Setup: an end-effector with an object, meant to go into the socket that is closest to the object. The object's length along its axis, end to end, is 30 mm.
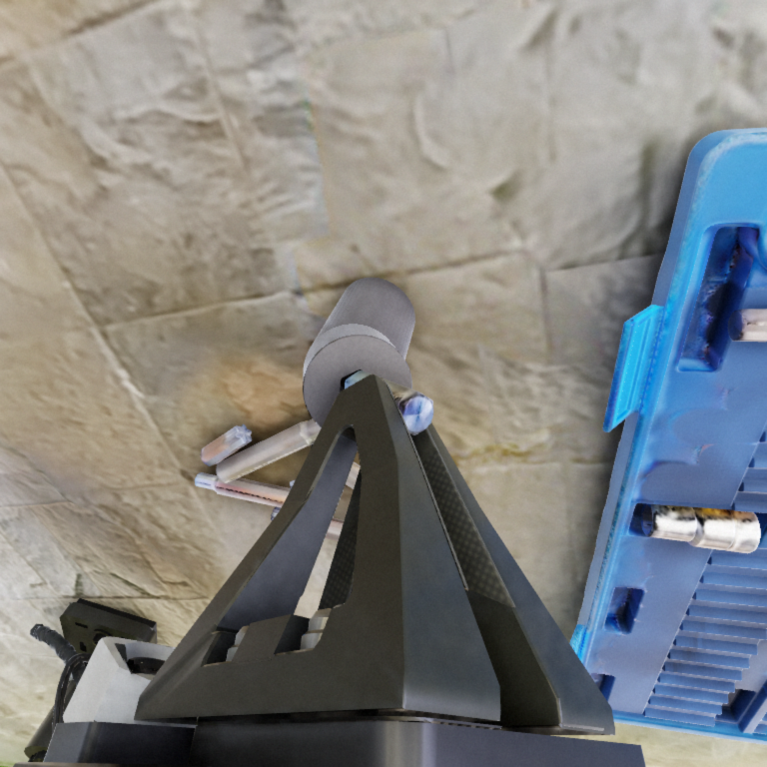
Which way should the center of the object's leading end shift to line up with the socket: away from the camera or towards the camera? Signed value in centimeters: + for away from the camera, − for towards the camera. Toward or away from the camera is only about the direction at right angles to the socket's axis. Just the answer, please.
0.09
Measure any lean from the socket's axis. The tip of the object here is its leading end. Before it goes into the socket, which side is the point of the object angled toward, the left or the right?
It's angled toward the left.
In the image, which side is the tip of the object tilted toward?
Left
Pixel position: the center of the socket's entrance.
(358, 389)
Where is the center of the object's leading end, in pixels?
(358, 388)
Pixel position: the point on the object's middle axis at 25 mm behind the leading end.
(407, 409)
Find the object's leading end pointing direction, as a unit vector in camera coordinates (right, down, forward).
[-0.53, -0.21, 0.82]
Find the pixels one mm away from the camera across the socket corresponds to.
3.2
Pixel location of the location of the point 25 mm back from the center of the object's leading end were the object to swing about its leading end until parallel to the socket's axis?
(368, 416)
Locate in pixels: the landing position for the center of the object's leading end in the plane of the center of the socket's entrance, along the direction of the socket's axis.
(357, 386)
